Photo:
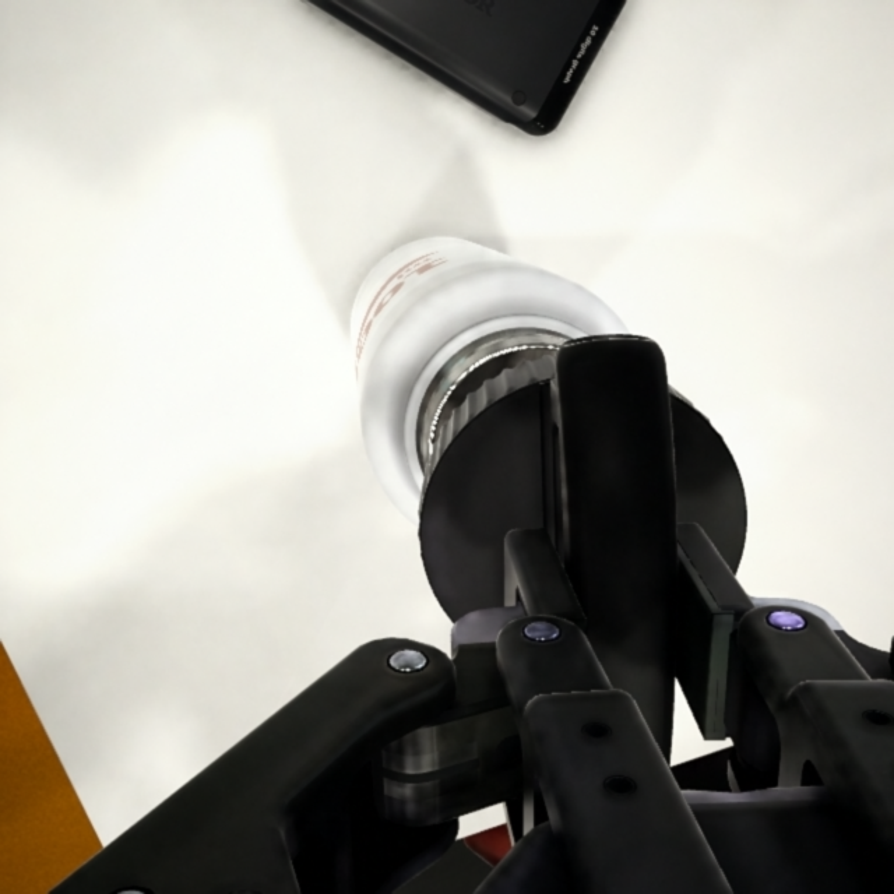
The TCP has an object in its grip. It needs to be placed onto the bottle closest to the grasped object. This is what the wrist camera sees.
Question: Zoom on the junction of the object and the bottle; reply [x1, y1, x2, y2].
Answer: [350, 170, 890, 710]
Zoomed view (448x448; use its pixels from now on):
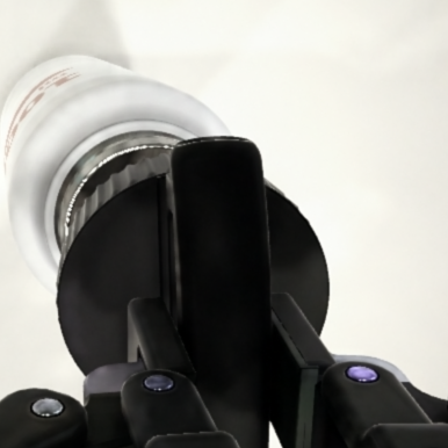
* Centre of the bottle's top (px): (151, 230)
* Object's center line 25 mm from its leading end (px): (195, 306)
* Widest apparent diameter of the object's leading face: 246 px
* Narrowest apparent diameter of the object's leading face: 227 px
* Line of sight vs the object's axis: 22°
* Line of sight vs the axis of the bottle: 19°
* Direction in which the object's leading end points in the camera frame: [-0.01, -0.31, 0.95]
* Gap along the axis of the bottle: 38.2 mm
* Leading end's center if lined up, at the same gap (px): (179, 266)
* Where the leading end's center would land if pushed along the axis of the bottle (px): (153, 234)

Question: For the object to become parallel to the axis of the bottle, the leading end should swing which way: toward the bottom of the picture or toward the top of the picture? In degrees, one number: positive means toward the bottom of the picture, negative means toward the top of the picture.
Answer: +3

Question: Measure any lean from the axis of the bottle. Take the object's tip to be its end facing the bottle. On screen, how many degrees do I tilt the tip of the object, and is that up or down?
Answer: 3°, down

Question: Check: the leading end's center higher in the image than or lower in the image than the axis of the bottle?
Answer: Lower

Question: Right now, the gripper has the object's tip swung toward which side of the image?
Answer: Right

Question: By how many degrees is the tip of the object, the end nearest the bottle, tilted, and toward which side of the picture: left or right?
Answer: 6° to the right
